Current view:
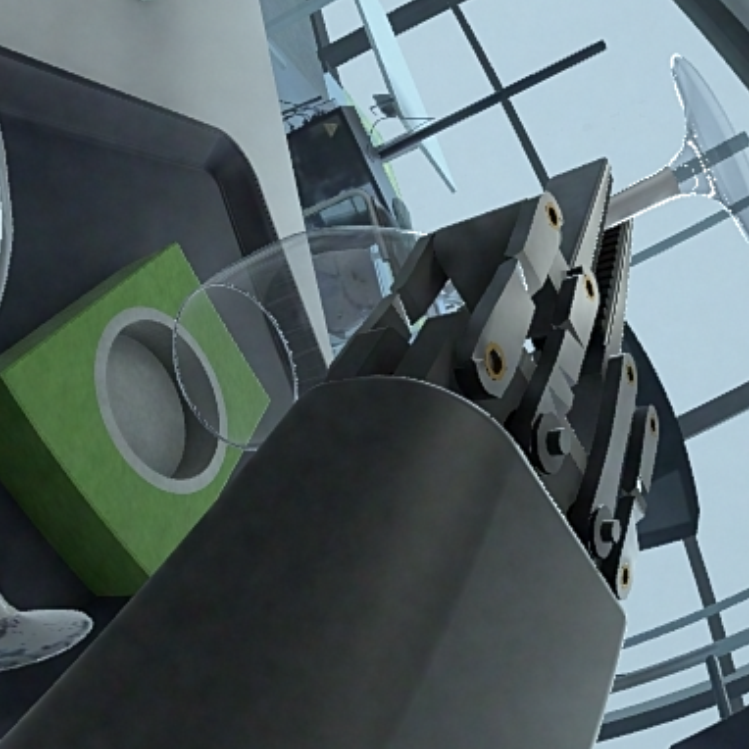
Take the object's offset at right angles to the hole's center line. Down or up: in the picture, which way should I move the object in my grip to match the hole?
down

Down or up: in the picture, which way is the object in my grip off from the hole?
up

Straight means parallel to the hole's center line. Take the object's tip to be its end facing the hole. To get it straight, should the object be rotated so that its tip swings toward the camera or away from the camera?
Toward the camera

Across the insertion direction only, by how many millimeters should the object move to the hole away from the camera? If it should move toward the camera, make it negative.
+17.3 mm

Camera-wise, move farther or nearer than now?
Farther

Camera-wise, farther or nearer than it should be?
Nearer
